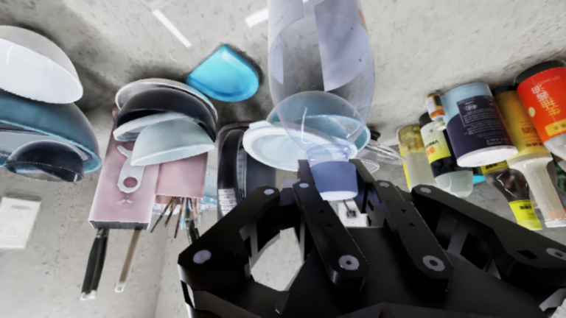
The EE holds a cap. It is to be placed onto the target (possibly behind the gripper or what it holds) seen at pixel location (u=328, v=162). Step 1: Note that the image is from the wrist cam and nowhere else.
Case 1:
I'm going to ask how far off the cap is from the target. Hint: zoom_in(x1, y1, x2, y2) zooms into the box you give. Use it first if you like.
zoom_in(290, 130, 390, 230)
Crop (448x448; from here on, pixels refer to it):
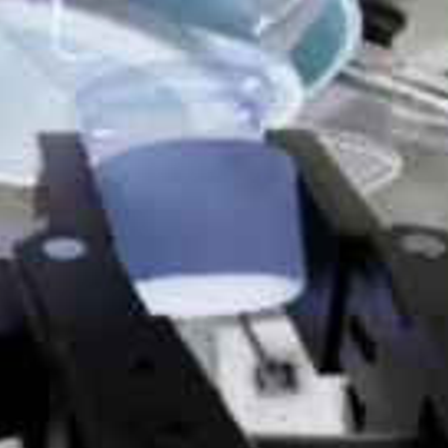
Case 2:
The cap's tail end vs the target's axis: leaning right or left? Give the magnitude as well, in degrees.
left, 1 deg
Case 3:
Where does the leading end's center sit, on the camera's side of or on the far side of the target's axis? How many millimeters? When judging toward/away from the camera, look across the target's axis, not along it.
far side, 2.0 mm
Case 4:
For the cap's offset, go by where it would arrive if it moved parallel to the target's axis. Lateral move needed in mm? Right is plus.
-1.8 mm
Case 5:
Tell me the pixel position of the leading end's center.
(188, 172)
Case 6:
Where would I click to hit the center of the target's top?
(173, 146)
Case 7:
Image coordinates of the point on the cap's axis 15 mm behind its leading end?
(197, 273)
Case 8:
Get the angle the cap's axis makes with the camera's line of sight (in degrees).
72 deg
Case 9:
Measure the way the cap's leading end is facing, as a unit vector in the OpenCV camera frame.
[-0.01, -0.93, 0.35]
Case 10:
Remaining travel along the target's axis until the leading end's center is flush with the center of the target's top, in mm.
3.6 mm
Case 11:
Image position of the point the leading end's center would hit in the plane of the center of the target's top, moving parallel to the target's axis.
(185, 149)
